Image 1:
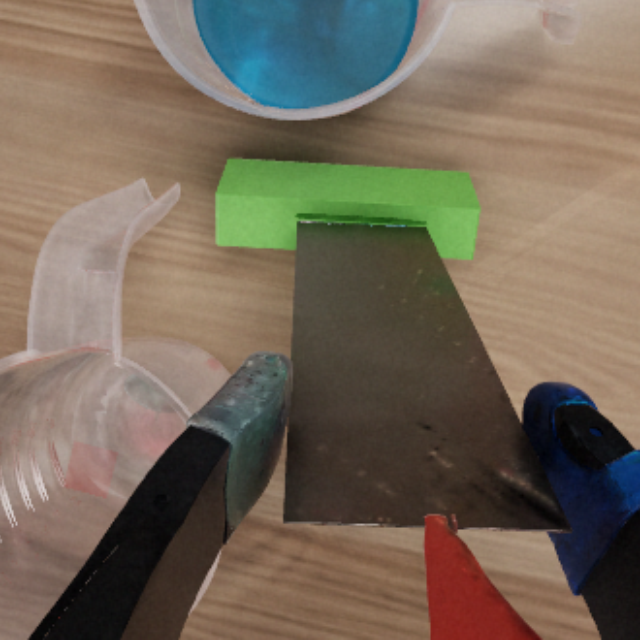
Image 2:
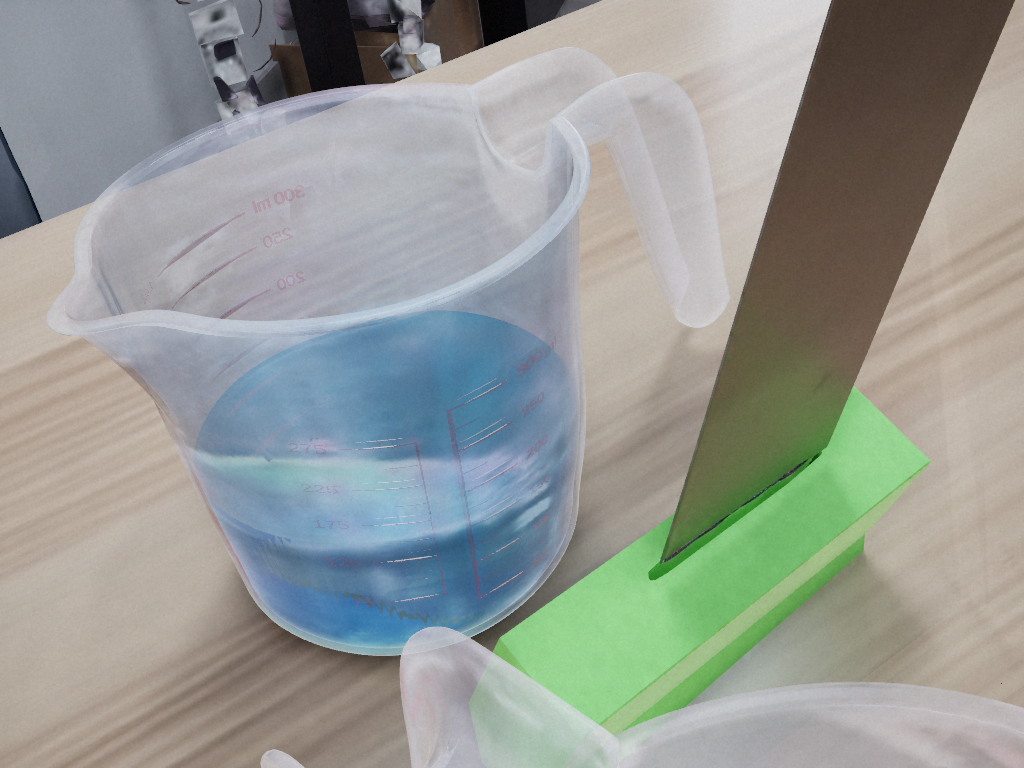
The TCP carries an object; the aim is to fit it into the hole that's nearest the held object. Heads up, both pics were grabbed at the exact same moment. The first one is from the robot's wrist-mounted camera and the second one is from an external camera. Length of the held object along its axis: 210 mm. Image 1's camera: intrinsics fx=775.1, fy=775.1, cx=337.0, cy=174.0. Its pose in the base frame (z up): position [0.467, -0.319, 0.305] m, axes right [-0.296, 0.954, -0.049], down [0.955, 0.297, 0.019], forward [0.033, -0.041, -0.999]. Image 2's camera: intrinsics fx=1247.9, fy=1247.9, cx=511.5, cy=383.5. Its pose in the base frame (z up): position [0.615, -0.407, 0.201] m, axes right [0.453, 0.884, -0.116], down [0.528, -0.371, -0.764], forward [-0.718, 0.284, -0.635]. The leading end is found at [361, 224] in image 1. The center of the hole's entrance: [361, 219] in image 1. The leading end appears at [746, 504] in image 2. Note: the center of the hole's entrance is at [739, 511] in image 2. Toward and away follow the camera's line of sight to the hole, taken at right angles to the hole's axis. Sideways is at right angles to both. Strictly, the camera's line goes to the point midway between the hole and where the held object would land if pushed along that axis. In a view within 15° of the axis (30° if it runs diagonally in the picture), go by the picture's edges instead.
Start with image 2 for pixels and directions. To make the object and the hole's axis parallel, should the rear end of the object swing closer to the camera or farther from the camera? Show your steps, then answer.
Leading end at [746, 504]
50 mm back along its center line: [831, 283]
If it were straight, that would be at [869, 334]
The difference has a component of 27.4 px farther from the camera
At about 4.96 px/mm, that's 27.4 / 4.96 = 5.5 mm
Its rear end leans asin(5.5 / 50) = 6° that way, so its leading end points closer to the camera
Answer: closer

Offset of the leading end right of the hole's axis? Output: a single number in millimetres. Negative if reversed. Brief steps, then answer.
Leading end at [746, 504], hole at [739, 511]
Gap along the axis ≈ 2.9 mm
Pushed straight in, it lands at [740, 512]
Its miss has a component of 2.1 px right
Scale that way ≈ 5.83 px/mm
Offset = 2.1 / 5.83 = 0.4 mm
Answer: 0.4
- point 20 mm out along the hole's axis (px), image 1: [362, 248]
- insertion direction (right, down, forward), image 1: [0.01, -0.42, 0.91]
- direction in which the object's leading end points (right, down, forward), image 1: [-0.06, -0.24, 0.97]
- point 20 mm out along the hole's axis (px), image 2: [781, 452]
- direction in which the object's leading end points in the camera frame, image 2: [-0.12, 0.71, 0.69]
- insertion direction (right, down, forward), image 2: [-0.19, 0.56, 0.81]
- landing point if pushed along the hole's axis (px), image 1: [361, 220]

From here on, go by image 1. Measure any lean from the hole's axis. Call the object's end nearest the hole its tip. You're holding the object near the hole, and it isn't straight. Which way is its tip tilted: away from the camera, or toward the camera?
away

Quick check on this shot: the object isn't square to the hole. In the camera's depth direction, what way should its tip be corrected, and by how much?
Toward the camera, 11°
